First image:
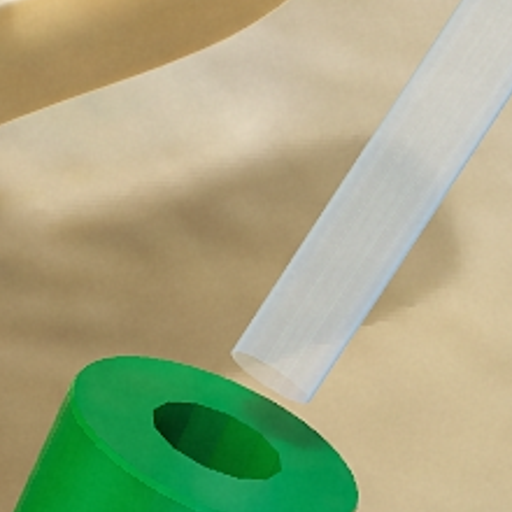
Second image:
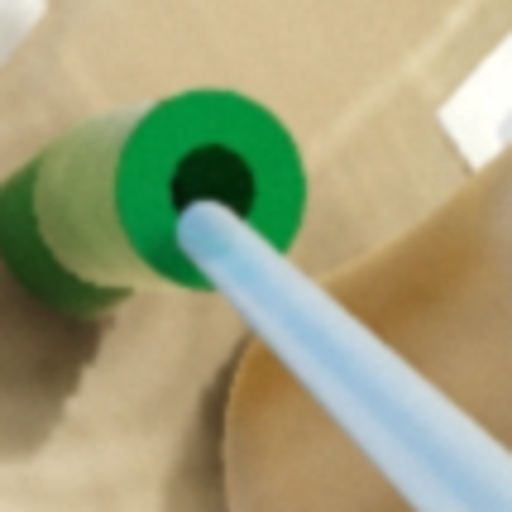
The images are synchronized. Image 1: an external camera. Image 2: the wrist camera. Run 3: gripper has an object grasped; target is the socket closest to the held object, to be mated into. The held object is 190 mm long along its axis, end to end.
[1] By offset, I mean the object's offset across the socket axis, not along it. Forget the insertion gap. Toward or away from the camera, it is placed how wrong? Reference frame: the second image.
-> Too much toward the camera

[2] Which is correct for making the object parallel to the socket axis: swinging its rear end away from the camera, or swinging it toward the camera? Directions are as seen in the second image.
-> Away

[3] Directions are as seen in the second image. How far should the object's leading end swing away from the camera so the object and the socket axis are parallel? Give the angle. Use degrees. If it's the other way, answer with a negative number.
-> -10

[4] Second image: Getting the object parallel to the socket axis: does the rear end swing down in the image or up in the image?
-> Up

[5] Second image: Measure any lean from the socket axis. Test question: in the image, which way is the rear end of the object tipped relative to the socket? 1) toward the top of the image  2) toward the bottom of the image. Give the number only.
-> 2
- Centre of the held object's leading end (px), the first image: (270, 377)
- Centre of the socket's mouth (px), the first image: (217, 440)
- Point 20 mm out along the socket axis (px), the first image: (310, 239)
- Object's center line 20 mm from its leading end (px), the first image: (397, 183)
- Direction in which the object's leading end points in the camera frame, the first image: [-0.54, 0.82, 0.19]
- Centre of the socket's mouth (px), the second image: (213, 189)
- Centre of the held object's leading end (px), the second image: (206, 231)
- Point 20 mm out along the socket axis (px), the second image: (264, 183)
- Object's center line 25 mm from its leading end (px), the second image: (238, 263)
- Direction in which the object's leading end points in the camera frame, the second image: [-0.17, -0.02, 0.98]
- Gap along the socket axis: 4.8 mm
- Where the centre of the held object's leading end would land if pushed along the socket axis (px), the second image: (195, 232)
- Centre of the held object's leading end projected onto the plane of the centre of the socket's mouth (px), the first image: (248, 424)
